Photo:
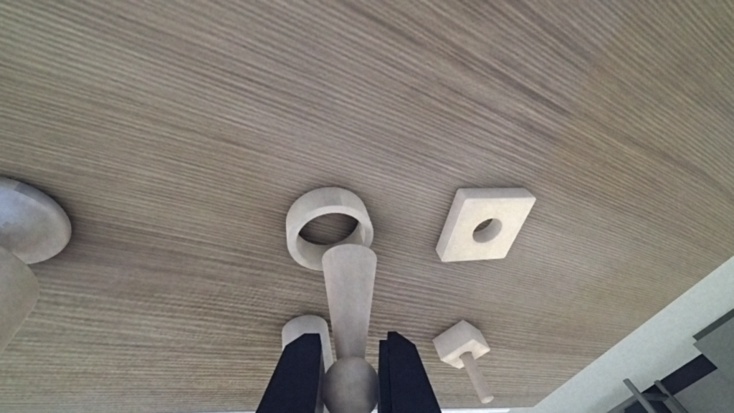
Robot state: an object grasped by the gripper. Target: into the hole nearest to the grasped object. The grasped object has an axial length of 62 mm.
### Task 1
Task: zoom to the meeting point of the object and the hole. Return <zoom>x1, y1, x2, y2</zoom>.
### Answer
<zoom>170, 53, 530, 413</zoom>
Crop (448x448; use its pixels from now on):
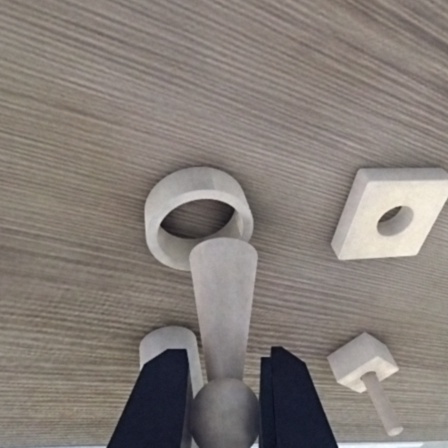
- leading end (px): [223, 256]
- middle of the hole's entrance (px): [201, 234]
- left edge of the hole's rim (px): [158, 244]
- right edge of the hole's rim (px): [243, 223]
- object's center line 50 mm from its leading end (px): [225, 408]
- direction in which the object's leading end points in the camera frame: [-0.04, -0.73, 0.68]
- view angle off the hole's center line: 43°
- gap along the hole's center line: 13.8 mm
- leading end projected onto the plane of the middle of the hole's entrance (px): [217, 231]
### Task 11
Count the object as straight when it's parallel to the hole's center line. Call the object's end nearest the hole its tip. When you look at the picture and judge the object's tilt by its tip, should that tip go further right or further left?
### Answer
The tip should go further left.
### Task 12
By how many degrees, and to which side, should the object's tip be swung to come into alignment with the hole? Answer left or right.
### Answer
11 degrees, left
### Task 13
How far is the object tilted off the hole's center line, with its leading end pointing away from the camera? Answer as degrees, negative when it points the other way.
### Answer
-9
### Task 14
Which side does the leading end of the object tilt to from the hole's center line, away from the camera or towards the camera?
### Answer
towards
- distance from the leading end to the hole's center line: 6.0 mm
